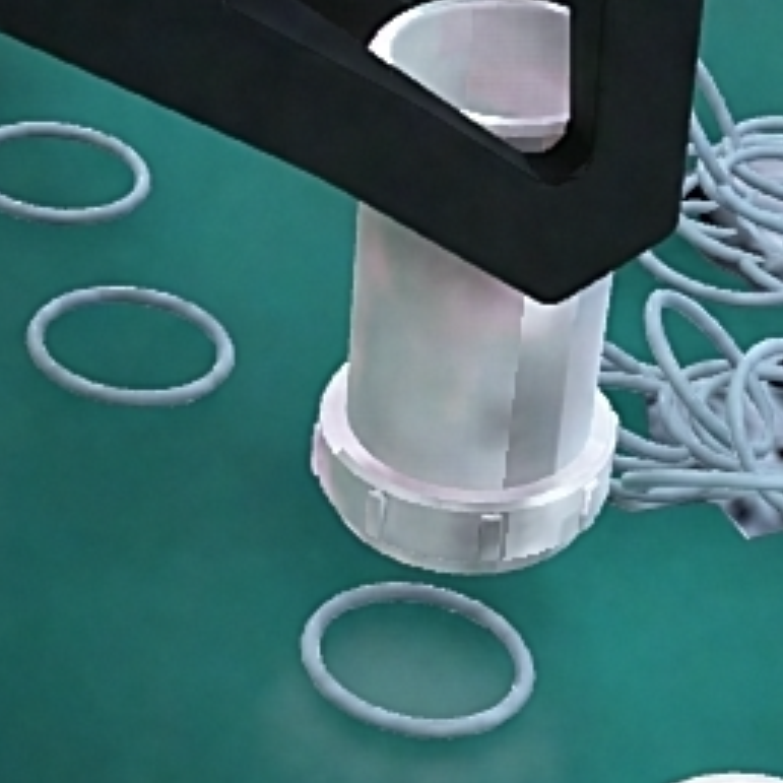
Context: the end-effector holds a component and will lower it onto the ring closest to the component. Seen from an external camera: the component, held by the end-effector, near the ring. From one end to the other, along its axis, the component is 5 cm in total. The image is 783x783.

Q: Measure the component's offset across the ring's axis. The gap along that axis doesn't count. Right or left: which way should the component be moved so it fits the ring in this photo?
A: left

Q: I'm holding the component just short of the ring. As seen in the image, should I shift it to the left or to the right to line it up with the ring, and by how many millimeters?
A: To the left, 0.9 mm

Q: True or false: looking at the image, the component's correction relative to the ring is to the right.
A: False

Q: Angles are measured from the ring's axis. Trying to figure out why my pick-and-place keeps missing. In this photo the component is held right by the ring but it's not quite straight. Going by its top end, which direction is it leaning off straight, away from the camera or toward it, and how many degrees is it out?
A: Toward the camera, 4.2°

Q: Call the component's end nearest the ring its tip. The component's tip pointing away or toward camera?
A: away

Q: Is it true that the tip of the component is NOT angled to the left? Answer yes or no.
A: yes

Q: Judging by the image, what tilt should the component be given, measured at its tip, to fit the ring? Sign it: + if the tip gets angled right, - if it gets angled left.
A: -4.7°

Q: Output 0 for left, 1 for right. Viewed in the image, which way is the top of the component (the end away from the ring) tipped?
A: 0

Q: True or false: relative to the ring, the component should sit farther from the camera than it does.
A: False

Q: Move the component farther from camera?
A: No

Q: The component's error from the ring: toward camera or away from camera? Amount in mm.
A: Away from camera, 11.6 mm.
